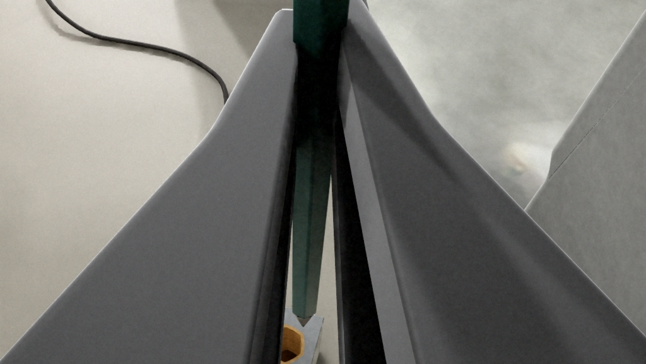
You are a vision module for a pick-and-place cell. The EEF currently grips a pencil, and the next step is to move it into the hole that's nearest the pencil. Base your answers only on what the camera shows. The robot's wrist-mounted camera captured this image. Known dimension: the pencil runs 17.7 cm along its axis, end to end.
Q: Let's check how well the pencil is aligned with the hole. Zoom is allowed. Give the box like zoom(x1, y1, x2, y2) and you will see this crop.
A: zoom(250, 254, 360, 364)
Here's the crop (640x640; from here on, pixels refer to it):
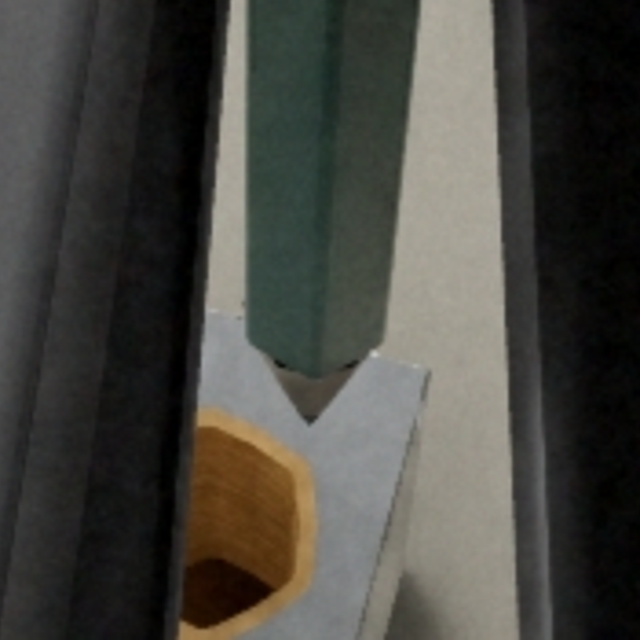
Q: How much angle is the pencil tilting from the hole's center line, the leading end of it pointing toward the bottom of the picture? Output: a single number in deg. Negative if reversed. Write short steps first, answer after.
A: Leading end at (309, 421)
50 mm back along its center line: (330, 36)
If it were straight, that would be at (325, 49)
The difference has a component of 13.3 px toward the top of the picture
At about 23.27 px/mm, that's 13.3 / 23.27 = 0.6 mm
Its tail end leans asin(0.6 / 50) = 1° that way, so its leading end points toward the bottom of the picture
So: 1
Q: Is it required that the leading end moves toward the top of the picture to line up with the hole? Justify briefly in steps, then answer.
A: Leading end at (309, 421), hole at (205, 525)
Gap along the axis ≈ 37.6 mm
Pushed straight in, it lands at (301, 604)
Its miss has a component of 77.2 px toward the bottom of the picture
Scale that way ≈ 16.3 px/mm
Offset = 77.2 / 16.3 = 4.7 mm
So: Yes
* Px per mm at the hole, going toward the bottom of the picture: 16.1
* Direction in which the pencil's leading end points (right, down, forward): [-0.04, 0.51, 0.86]
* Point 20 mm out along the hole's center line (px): (201, 430)
